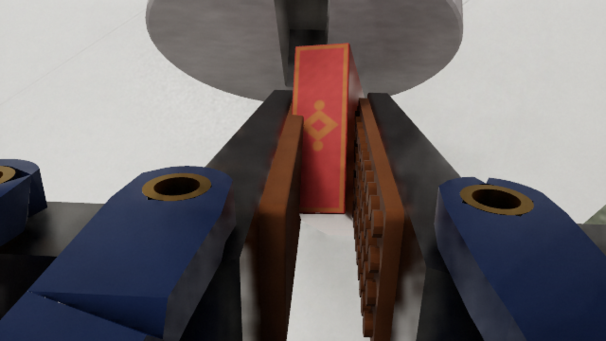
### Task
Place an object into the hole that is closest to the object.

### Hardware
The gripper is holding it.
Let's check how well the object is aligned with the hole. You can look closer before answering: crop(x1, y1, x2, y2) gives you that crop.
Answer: crop(170, 0, 510, 340)
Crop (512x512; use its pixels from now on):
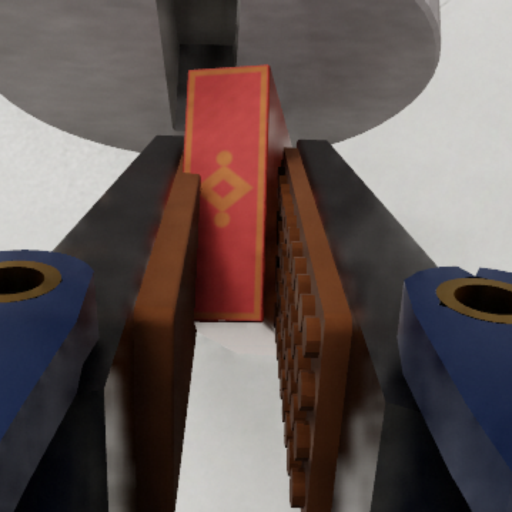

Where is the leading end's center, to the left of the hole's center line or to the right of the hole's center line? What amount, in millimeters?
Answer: Right, 9.0 mm

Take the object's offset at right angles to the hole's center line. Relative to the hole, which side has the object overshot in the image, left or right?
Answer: Right

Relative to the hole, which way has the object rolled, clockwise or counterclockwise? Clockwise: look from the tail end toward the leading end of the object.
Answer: Counterclockwise

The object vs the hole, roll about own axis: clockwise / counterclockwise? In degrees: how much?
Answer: Counterclockwise, 12°

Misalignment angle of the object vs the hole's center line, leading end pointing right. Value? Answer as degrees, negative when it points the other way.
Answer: 0

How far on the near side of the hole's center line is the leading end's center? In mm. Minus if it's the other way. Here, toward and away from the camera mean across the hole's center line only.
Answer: 6.4

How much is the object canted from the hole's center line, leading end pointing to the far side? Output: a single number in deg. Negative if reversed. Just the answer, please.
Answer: -1

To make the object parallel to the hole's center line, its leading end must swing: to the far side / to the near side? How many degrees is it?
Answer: Far side, 1°

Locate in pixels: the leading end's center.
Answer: (254, 134)

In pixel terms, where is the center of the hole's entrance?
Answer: (200, 77)

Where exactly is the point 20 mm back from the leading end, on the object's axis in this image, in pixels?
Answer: (250, 261)

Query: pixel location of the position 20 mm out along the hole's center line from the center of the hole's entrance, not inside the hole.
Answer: (195, 191)

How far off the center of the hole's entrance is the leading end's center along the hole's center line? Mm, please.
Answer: 12.5 mm

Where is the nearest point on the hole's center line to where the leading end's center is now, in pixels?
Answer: (197, 148)

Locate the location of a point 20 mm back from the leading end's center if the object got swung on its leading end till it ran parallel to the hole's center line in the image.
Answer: (251, 261)
